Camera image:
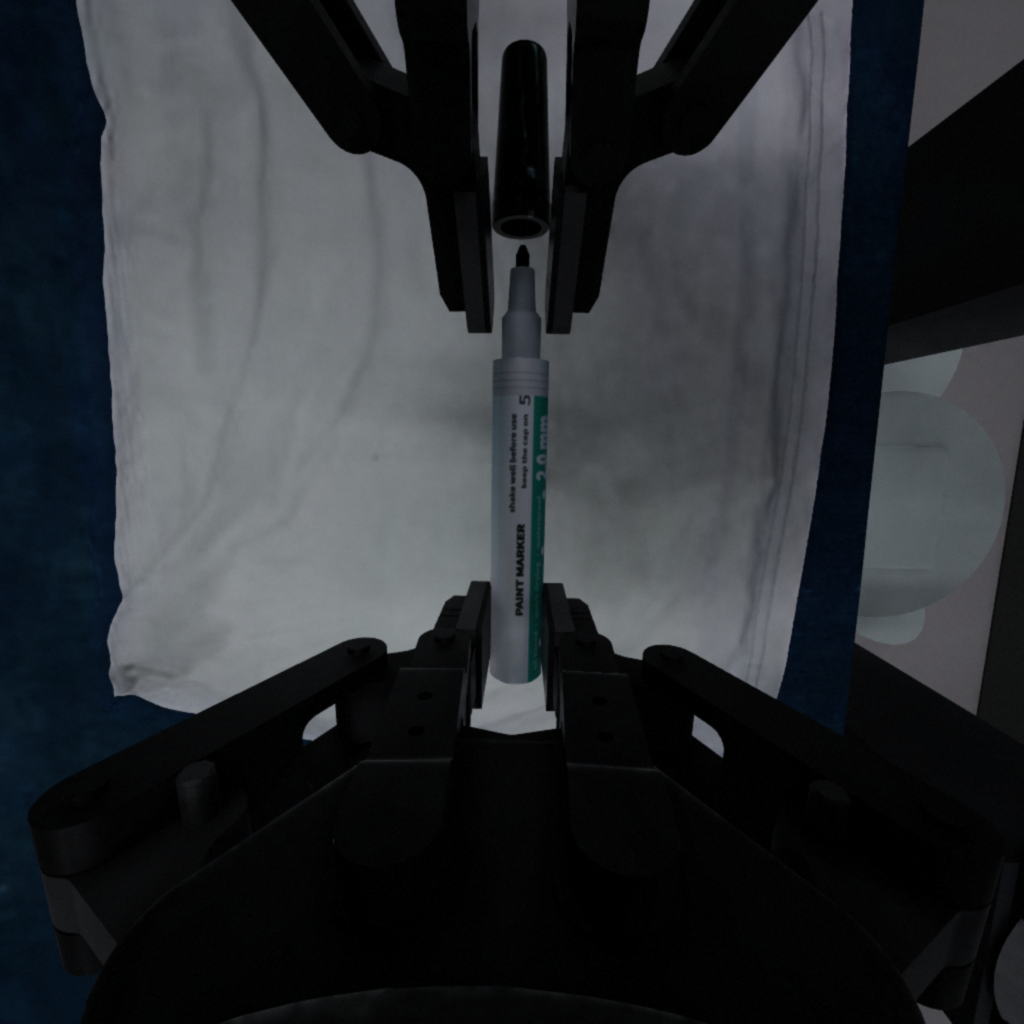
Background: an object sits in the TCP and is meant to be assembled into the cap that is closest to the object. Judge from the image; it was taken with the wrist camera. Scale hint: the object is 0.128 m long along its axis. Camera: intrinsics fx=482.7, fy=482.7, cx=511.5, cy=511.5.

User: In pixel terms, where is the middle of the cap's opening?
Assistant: (520, 228)
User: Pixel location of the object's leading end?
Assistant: (522, 245)
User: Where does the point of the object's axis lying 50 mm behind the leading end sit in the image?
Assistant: (519, 426)
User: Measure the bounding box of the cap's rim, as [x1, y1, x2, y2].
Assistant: [500, 218, 541, 236]
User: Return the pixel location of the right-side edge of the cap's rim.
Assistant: (541, 228)
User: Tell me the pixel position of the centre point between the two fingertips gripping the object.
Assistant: (516, 619)
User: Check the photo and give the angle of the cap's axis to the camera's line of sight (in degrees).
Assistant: 68 degrees
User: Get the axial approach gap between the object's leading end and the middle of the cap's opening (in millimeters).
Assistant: 5 mm
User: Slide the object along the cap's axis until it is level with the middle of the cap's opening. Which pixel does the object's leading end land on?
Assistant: (523, 225)
